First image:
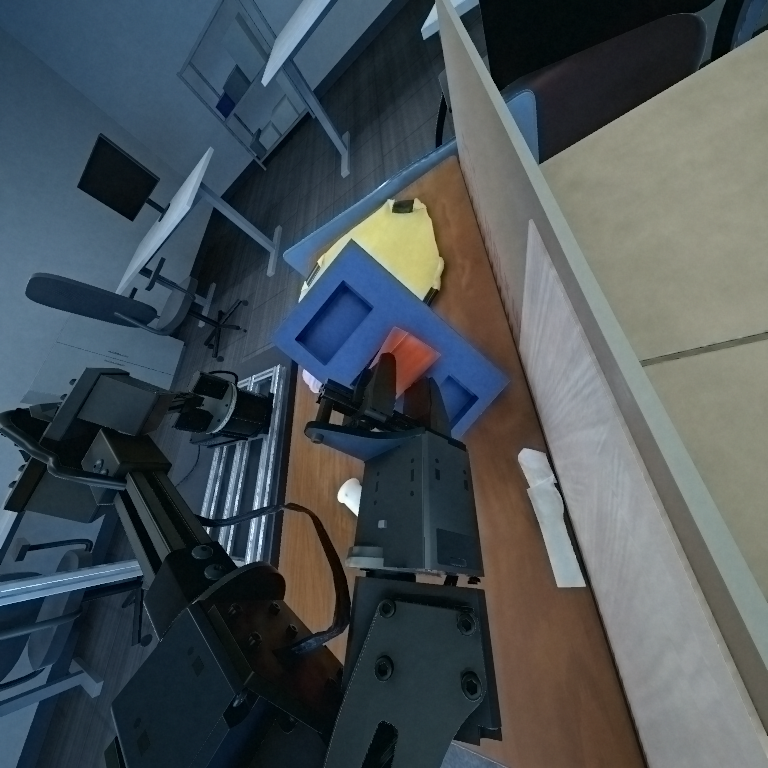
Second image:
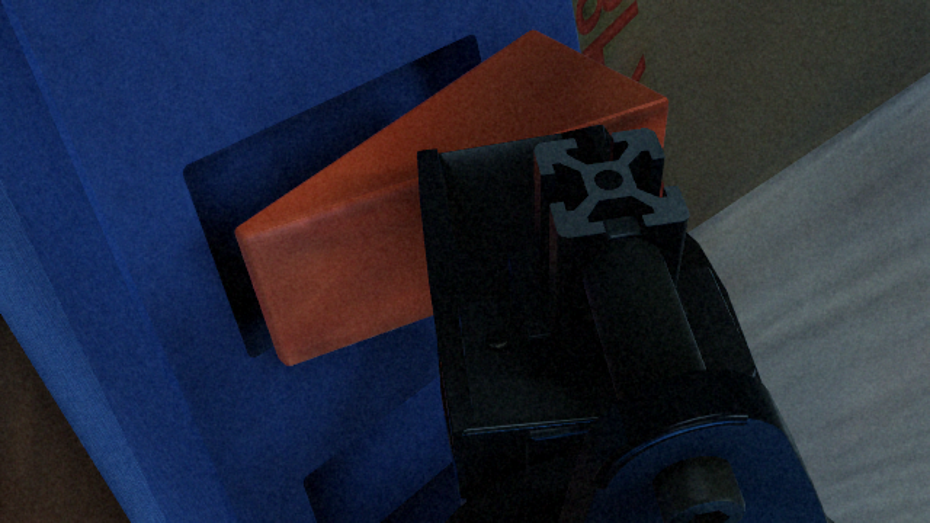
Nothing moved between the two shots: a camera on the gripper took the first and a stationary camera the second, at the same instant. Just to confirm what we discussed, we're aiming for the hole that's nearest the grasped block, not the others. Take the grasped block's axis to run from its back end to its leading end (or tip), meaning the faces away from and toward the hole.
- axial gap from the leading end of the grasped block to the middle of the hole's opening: 8 mm
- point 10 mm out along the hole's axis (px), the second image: (412, 191)
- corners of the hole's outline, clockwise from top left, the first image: (397, 327), (428, 353), (378, 410), (348, 385)
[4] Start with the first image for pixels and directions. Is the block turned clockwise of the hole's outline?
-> No.
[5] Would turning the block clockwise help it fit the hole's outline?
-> Yes.
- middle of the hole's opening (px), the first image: (388, 369)
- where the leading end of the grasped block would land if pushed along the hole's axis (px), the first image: (388, 369)
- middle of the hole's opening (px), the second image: (370, 184)
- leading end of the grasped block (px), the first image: (388, 369)
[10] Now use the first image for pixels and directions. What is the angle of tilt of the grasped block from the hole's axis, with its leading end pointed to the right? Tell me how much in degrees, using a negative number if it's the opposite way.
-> -15
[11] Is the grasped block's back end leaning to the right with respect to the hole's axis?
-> yes
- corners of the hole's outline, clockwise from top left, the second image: (176, 169), (474, 32), (511, 195), (251, 360)
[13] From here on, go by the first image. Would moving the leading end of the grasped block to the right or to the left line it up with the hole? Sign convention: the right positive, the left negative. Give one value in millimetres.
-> 0
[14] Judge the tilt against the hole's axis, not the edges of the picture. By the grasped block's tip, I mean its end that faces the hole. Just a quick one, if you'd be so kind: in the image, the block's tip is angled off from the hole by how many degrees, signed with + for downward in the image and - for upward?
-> -16°
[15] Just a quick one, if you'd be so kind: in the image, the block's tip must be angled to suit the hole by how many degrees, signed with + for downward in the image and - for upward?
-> +16°
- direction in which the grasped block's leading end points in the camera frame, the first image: [-0.28, -0.36, 0.89]
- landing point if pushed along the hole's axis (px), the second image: (372, 185)
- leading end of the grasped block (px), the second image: (405, 190)
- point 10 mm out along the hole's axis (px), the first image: (388, 370)
